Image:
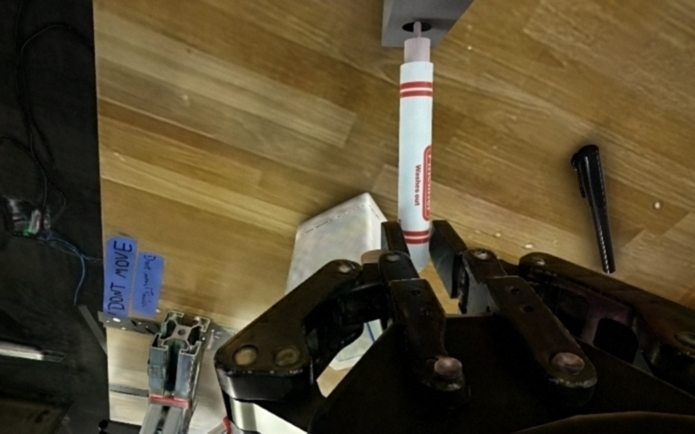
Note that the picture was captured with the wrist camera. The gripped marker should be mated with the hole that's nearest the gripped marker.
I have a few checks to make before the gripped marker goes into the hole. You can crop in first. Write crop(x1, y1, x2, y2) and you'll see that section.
crop(350, 0, 470, 120)
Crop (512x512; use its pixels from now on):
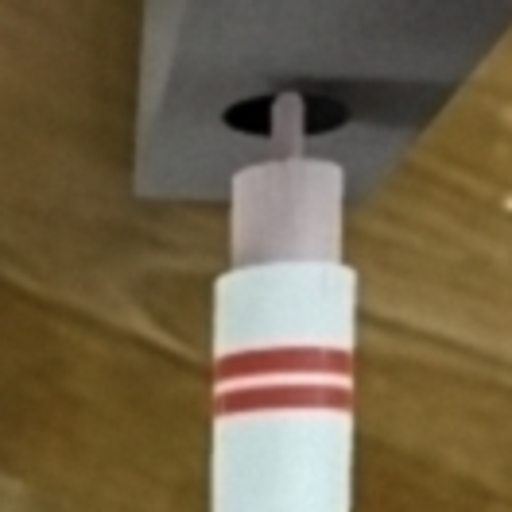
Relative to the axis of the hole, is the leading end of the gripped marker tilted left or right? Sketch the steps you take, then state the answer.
Leading end at (288, 92)
30 mm back along its center line: (282, 405)
If it were straight, that would be at (263, 405)
The difference has a component of 18.3 px right
At about 9.77 px/mm, that's 18.3 / 9.77 = 1.9 mm
Its rear end leans asin(1.9 / 30) = 4° that way, so its leading end points left
=> left
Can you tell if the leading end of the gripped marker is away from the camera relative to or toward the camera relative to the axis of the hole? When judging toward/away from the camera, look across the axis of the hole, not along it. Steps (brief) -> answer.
Leading end at (288, 92), hole at (286, 116)
Gap along the axis ≈ 0.0 mm
Pushed straight in, it lands at (288, 91)
Its miss has a component of 24.8 px toward the camera
Scale that way ≈ 3.4 px/mm
Offset = 24.8 / 3.4 = 7.3 mm
=> toward
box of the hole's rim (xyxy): [221, 93, 352, 137]
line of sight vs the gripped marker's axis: 73 degrees
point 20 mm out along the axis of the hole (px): (270, 318)
